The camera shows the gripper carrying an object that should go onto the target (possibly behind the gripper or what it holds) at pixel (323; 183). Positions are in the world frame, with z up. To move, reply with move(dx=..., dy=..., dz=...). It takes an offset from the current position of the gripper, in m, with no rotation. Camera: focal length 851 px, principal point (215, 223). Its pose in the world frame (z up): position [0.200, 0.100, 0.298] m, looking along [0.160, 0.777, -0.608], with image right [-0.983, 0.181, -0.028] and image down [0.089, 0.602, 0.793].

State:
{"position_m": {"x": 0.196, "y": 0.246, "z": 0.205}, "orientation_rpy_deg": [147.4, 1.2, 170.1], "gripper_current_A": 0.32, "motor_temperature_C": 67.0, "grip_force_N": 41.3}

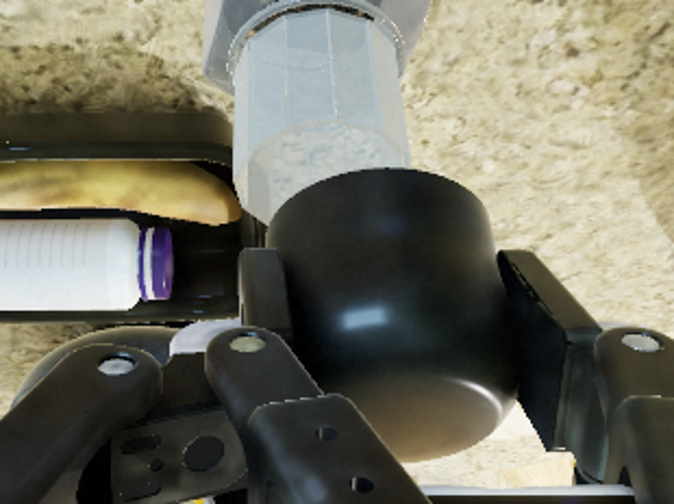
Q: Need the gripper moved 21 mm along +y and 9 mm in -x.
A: move(dx=-0.009, dy=0.021, dz=0.000)
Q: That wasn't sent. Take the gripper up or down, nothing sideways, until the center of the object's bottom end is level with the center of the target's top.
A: move(dx=0.000, dy=0.000, dz=-0.019)
